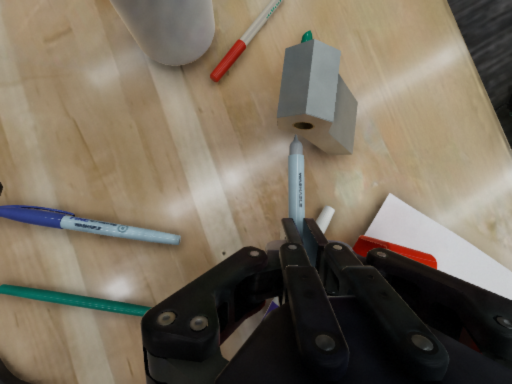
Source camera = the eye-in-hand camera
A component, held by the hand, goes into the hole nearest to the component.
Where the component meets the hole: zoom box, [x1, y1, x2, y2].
[250, 110, 350, 210]
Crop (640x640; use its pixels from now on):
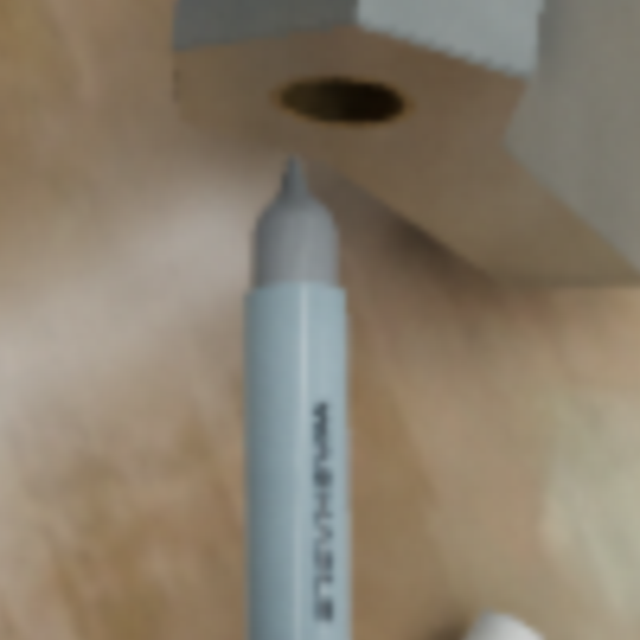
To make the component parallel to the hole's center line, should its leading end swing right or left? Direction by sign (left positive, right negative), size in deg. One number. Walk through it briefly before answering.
Leading end at (293, 157)
30 mm back along its center line: (294, 442)
If it were straight, that would be at (258, 440)
The difference has a component of 35.7 px right
At about 9.87 px/mm, that's 35.7 / 9.87 = 3.6 mm
Its tail end leans asin(3.6 / 30) = 7° that way, so its leading end points left
So: -7
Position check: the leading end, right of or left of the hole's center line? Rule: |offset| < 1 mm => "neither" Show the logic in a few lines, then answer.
Leading end at (293, 157), hole at (342, 102)
Gap along the axis ≈ 4.0 mm
Pushed straight in, it lands at (297, 120)
Its miss has a component of 42.6 px left
Scale that way ≈ 9.87 px/mm
Offset = 42.6 / 9.87 = 4.3 mm
So: left
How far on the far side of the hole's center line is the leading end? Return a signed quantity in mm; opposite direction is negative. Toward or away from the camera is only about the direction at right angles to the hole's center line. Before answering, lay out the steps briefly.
Leading end at (293, 157), hole at (342, 102)
Gap along the axis ≈ 4.0 mm
Pushed straight in, it lands at (297, 120)
Its miss has a component of 22.0 px away from the camera
Scale that way ≈ 3.47 px/mm
Offset = 22.0 / 3.47 = 6.3 mm
So: 6.3
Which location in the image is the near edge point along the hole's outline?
(346, 79)
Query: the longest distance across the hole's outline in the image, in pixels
124 px
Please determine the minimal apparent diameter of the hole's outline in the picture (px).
44 px
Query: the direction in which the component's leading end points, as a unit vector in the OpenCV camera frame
[0.01, -0.99, 0.12]
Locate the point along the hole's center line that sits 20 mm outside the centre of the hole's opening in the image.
(319, 296)
